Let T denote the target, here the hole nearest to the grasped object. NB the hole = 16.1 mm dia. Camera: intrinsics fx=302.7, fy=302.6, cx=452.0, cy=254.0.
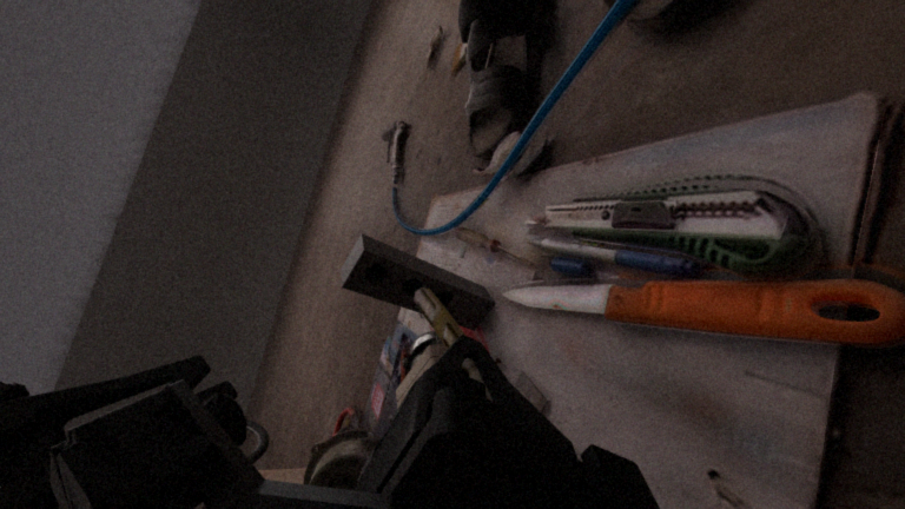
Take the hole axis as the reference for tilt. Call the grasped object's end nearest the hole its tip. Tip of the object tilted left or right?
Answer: Left
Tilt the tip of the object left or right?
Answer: Right
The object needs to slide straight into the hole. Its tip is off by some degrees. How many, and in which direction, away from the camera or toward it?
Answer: 11 degrees, toward the camera.
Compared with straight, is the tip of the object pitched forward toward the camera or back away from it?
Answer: The tip is pitched forward toward the camera.
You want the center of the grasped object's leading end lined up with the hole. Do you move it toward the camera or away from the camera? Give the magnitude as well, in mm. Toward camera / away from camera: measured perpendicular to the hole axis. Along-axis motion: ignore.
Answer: 4.9 mm away
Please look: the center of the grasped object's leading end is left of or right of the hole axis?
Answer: Right
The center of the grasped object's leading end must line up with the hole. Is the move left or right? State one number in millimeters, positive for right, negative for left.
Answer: -4.0
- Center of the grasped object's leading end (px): [419, 291]
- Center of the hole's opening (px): [412, 287]
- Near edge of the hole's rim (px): [408, 279]
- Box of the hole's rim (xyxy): [401, 278, 422, 295]
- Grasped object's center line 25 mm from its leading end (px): [436, 314]
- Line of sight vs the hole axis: 37°
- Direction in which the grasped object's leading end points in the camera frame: [-0.53, -0.54, 0.65]
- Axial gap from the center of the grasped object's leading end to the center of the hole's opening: 14.1 mm
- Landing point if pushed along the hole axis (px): [415, 280]
